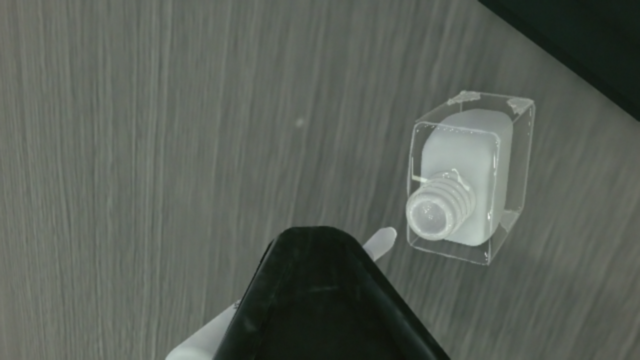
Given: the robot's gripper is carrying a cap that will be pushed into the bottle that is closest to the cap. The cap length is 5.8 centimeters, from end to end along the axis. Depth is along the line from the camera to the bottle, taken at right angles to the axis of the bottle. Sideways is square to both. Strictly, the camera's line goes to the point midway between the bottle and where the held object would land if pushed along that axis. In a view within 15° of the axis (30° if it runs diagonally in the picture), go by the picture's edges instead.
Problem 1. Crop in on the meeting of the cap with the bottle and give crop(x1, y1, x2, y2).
crop(320, 160, 450, 290)
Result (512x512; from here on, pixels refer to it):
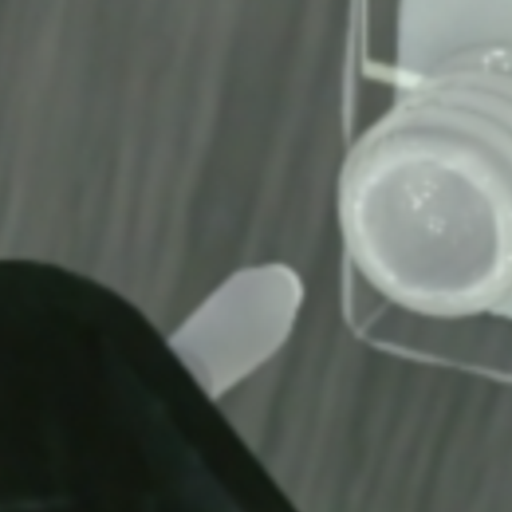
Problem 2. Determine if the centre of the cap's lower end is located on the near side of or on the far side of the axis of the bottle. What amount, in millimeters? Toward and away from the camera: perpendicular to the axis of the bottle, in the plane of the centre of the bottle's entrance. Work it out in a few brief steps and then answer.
Leading end at x=283, y=286, bottle at x=427, y=230
Gap along the axis ≈ 7.0 mm
Pushed straight in, it lands at x=339, y=232
Its miss has a component of 64.0 px to the far side
Scale that way ≈ 15.8 px/mm
Offset = 64.0 / 15.8 = 4.1 mm
Answer: Far side, 4.1 mm
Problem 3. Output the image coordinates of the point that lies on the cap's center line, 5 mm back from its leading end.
x=240, y=325
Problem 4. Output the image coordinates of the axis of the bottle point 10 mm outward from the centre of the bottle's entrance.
x=350, y=309
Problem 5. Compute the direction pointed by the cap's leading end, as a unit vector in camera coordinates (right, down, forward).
[0.52, -0.32, 0.79]
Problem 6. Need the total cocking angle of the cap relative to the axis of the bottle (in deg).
1°
